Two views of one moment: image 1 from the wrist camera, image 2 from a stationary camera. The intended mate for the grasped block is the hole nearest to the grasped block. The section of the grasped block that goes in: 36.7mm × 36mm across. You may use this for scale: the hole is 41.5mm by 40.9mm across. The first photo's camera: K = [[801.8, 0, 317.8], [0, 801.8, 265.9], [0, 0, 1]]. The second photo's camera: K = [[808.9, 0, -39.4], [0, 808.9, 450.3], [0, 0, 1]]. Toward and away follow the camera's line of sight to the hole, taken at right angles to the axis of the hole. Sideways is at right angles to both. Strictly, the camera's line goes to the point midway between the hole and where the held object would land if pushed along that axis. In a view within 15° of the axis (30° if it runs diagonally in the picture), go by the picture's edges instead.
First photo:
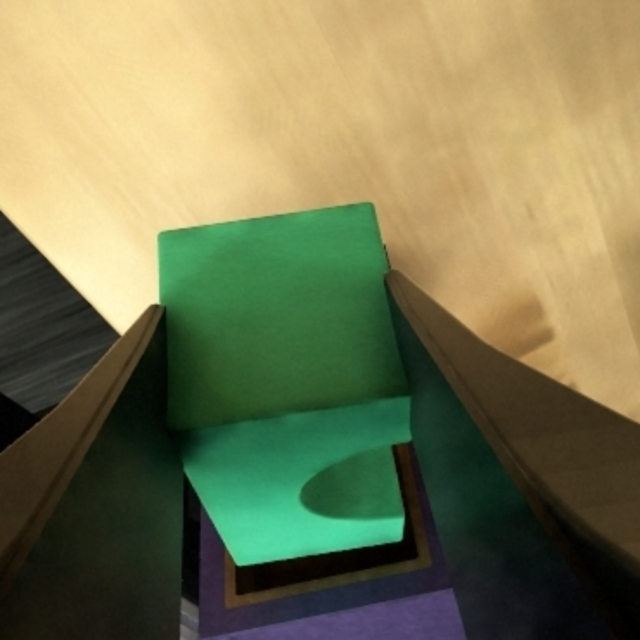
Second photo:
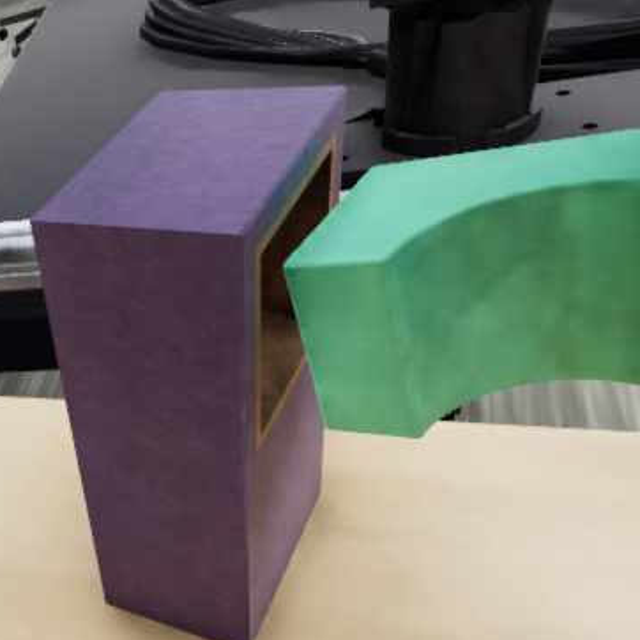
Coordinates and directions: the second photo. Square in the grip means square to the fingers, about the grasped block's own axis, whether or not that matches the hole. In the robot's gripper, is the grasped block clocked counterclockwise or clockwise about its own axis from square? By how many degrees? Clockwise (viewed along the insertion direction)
0.4° counterclockwise

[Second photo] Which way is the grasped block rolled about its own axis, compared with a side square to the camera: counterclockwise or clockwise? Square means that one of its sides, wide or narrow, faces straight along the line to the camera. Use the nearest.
Counterclockwise

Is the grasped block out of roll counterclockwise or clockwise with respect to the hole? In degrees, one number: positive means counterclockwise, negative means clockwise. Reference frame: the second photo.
0.6

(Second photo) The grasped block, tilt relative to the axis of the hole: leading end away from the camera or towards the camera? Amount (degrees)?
15.4° away

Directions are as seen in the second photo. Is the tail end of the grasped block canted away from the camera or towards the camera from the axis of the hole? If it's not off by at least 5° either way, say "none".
Towards

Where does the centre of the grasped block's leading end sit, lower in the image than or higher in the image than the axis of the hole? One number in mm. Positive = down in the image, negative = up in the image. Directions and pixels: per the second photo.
0

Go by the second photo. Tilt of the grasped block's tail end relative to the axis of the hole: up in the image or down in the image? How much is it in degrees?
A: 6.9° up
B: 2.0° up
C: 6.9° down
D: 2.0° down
A

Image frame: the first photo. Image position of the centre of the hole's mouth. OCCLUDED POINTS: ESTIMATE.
(318, 496)

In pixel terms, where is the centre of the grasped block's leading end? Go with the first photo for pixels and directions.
(309, 475)

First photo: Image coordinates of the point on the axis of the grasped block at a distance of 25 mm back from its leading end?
(301, 432)

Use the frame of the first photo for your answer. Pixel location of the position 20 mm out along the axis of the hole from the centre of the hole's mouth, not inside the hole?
(296, 448)

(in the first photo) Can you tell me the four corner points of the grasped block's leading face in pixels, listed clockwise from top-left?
(225, 415), (374, 392), (403, 541), (236, 567)

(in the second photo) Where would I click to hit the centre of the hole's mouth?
(296, 293)

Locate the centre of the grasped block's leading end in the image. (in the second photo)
(347, 298)

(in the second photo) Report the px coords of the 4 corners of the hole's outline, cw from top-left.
(332, 147), (322, 321), (260, 436), (260, 255)

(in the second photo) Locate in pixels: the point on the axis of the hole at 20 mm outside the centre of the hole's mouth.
(408, 305)

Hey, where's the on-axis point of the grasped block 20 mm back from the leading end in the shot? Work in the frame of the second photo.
(462, 296)

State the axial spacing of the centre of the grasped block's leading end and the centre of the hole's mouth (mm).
10

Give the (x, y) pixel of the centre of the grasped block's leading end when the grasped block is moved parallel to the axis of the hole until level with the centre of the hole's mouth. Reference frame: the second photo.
(295, 293)

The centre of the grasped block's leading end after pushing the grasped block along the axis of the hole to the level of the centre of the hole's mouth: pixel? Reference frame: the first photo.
(319, 496)
